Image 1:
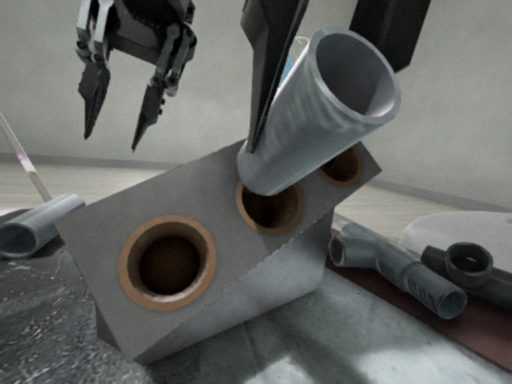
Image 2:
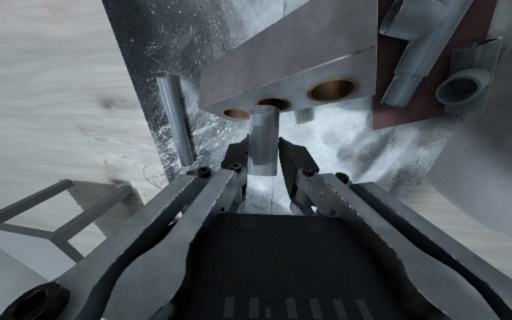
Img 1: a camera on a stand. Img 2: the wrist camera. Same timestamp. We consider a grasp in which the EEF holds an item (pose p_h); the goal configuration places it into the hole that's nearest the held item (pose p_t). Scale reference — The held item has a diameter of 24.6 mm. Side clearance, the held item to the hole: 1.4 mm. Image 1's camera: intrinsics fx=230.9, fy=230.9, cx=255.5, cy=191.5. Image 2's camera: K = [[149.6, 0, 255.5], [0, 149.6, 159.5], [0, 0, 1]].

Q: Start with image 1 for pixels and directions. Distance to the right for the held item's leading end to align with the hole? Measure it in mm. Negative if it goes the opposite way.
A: 7
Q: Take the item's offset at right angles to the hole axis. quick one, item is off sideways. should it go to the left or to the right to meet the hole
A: to the right
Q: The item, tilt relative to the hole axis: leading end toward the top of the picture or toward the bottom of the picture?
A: up
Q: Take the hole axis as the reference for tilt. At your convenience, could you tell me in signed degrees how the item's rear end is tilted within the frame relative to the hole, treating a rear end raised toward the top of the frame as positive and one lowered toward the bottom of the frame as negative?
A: -3°
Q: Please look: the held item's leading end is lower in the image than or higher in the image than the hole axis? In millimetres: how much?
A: 10 mm higher
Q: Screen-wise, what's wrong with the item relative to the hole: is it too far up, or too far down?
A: It's too far up on the screen.
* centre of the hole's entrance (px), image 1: (271, 198)
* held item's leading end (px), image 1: (263, 167)
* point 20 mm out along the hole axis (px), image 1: (291, 181)
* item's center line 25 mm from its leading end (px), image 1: (293, 138)
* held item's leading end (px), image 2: (264, 110)
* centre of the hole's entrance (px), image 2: (273, 105)
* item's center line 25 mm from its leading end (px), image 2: (263, 140)
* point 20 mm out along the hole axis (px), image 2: (271, 127)
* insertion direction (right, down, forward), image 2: [0.07, -1.00, 0.05]
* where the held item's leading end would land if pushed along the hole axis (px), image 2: (265, 100)
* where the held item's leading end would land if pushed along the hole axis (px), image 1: (257, 175)
